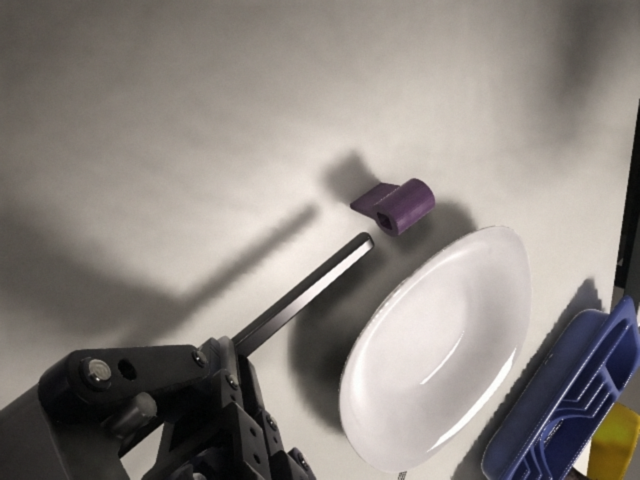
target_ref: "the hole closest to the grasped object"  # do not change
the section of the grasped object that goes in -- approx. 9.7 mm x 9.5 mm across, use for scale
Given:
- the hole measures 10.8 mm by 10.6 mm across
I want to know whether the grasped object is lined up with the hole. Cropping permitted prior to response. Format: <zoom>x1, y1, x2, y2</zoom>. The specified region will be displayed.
<zoom>320, 200, 430, 310</zoom>
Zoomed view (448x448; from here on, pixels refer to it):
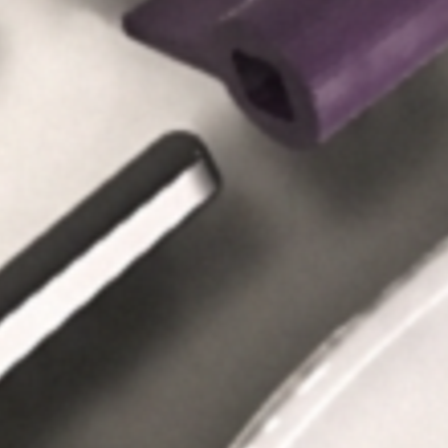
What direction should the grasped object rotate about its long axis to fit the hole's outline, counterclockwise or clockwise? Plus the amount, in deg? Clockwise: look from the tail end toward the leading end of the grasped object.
Hard to tell from this view: somewhere between 25° clockwise and 3° counterclockwise. A closer look or another angle would help.
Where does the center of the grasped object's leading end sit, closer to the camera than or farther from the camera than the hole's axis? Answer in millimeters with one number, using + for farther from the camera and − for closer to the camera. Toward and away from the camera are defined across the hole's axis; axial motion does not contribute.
+4.2
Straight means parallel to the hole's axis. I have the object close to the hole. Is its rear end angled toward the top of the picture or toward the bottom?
Bottom
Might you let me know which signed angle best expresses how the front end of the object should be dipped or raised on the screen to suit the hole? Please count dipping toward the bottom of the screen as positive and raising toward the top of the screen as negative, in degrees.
+3°
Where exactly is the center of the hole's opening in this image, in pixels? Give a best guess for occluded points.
[262, 86]
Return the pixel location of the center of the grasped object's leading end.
[204, 151]
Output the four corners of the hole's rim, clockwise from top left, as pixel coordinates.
[227, 46], [277, 65], [298, 126], [249, 105]
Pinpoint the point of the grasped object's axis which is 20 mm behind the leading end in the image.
[99, 239]
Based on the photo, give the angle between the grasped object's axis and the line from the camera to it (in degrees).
71
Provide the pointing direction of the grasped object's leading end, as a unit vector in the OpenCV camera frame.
[0.76, -0.61, 0.21]
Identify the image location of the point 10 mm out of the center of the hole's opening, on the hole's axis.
[209, 125]
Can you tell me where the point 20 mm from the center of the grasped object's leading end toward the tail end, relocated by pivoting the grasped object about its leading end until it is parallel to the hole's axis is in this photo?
[96, 232]
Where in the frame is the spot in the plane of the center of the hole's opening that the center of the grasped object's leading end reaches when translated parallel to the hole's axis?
[263, 108]
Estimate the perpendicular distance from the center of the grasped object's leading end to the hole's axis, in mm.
5.0
